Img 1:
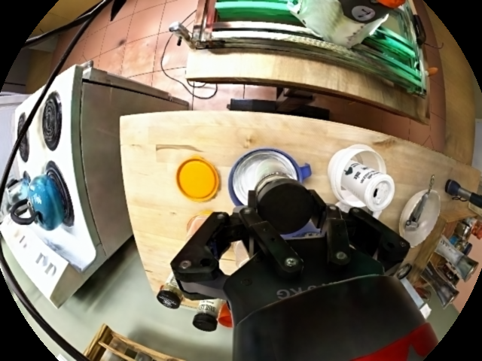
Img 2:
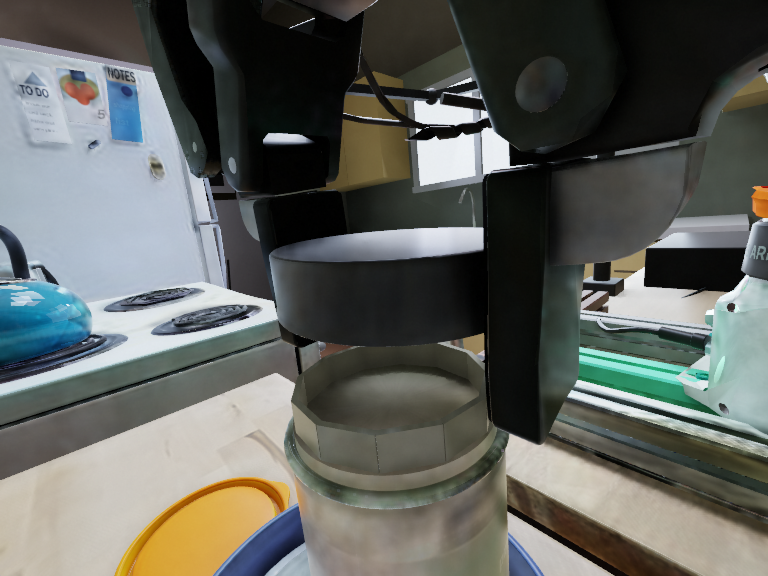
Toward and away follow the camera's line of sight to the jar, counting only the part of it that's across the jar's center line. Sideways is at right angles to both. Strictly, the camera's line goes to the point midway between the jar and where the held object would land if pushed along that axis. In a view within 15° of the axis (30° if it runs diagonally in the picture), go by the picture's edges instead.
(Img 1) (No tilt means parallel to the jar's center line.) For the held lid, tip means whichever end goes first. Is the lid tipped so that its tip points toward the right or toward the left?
Its tip points toward the left.

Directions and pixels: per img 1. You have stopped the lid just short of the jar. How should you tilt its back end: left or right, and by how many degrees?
Left, 2°

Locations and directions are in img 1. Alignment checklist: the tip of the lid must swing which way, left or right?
right

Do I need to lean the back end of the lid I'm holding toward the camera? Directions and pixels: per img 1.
Yes.

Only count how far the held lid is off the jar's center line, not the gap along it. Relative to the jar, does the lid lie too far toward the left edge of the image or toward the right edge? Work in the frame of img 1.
It lies too far toward the right edge.

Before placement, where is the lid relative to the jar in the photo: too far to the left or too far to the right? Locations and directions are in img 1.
It's too far to the right.
